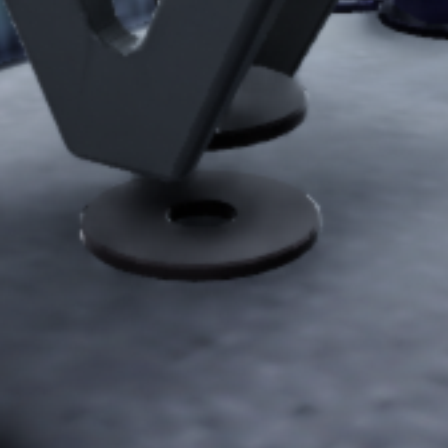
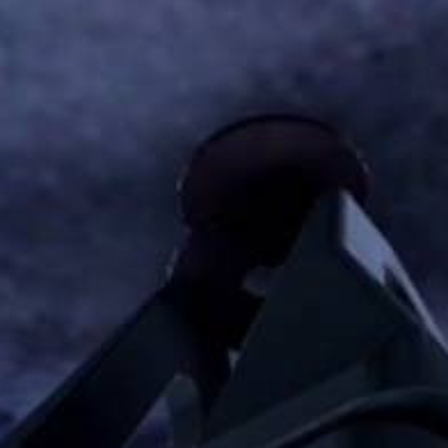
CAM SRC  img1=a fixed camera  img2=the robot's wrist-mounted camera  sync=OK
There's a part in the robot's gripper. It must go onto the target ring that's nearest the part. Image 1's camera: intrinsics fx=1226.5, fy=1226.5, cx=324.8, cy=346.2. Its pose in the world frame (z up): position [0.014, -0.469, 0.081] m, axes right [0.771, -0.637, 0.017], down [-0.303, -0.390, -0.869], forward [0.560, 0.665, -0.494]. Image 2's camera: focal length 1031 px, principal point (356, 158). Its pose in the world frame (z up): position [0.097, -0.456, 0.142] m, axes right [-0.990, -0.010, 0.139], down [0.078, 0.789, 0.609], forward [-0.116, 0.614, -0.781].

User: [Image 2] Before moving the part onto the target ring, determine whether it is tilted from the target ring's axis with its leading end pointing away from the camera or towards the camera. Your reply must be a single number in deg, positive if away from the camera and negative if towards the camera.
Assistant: 0
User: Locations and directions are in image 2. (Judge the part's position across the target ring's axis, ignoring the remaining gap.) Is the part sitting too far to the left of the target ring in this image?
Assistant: Yes
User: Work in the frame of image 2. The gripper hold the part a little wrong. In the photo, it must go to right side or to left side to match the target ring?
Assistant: Right side
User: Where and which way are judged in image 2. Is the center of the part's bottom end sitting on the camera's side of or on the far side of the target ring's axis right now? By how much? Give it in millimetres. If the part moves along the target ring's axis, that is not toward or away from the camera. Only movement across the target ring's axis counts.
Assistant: Far side, 5 mm
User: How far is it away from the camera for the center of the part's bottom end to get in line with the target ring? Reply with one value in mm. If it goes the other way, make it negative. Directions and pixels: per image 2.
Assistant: -5
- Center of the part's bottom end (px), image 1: (187, 110)
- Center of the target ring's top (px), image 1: (201, 213)
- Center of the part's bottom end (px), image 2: (269, 276)
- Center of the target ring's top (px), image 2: (275, 199)
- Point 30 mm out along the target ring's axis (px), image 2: (293, 347)
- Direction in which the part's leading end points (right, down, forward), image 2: [-0.13, -0.61, 0.78]
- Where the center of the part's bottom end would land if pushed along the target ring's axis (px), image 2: (264, 225)
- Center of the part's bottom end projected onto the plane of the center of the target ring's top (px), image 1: (191, 196)
